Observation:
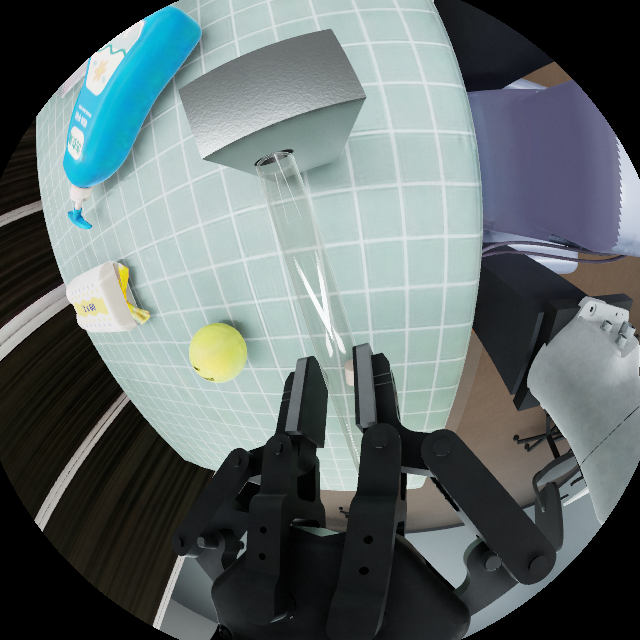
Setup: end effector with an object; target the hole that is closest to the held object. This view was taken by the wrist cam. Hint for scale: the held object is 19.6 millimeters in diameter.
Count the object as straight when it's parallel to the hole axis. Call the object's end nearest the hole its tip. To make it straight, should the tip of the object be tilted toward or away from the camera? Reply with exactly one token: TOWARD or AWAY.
TOWARD
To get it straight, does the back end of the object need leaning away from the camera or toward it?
Away from the camera
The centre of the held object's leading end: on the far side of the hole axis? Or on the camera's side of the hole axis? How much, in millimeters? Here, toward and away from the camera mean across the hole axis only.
Unclear from this view: somewhere between 10.0 mm to the camera's side and 0.0 mm. A closer look or another angle would help.
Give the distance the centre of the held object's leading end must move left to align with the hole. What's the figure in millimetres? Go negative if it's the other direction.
-0.4
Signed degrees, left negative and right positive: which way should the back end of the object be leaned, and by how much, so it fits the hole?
+2°
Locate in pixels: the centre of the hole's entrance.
[273, 157]
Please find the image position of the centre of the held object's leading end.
[275, 163]
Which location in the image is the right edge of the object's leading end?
[294, 156]
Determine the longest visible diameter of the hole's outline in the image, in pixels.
42 px
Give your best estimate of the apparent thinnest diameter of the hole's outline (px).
9 px
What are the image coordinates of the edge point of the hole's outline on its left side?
[254, 165]
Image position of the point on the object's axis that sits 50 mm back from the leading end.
[305, 254]
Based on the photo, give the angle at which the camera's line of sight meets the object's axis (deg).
58 degrees
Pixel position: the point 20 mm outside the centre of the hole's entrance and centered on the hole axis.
[287, 192]
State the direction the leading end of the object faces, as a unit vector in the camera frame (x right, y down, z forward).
[-0.31, -0.94, -0.12]
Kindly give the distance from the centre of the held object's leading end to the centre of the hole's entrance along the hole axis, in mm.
3.3 mm
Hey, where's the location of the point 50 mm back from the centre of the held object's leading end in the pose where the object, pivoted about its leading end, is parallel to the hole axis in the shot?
[309, 252]
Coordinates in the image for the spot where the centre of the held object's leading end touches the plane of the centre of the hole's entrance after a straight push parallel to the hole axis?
[273, 157]
